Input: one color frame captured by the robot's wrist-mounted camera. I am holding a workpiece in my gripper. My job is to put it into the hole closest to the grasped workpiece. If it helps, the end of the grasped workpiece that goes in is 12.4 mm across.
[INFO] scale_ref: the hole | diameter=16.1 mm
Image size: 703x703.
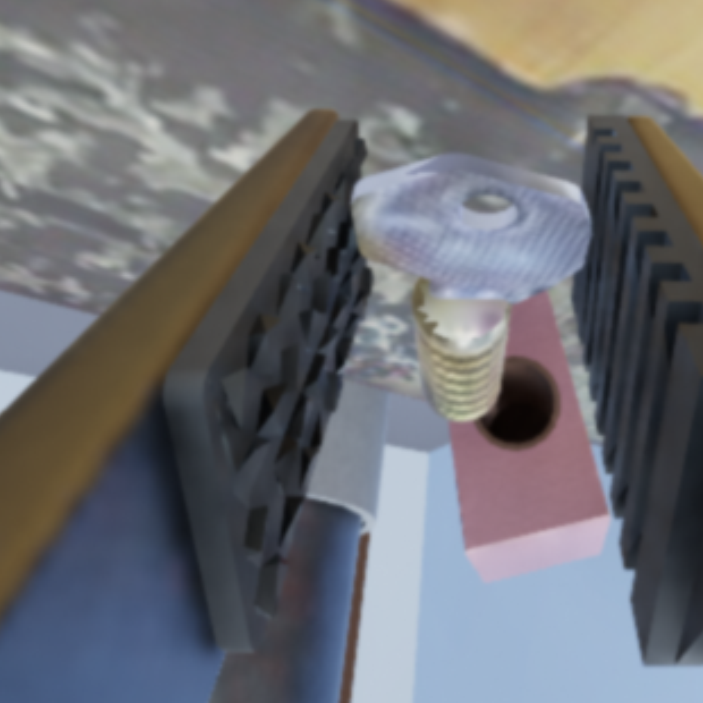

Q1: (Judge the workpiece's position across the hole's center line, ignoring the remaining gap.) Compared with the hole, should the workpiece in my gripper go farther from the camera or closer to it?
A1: It should go farther from the camera.
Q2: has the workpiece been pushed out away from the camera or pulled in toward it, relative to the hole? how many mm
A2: pulled in toward the camera, 7.0 mm
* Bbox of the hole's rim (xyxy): [476, 362, 554, 443]
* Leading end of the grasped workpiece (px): (461, 383)
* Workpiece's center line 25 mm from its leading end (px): (461, 309)
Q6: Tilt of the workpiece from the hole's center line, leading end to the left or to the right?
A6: Left
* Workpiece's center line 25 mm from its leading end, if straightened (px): (437, 307)
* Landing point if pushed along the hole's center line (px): (481, 448)
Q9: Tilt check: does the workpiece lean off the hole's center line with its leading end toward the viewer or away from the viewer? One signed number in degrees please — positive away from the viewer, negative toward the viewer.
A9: 2
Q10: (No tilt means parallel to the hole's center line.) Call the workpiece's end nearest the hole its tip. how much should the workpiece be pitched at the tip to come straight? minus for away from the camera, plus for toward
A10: +2°
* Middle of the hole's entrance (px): (515, 401)
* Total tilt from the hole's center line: 7°
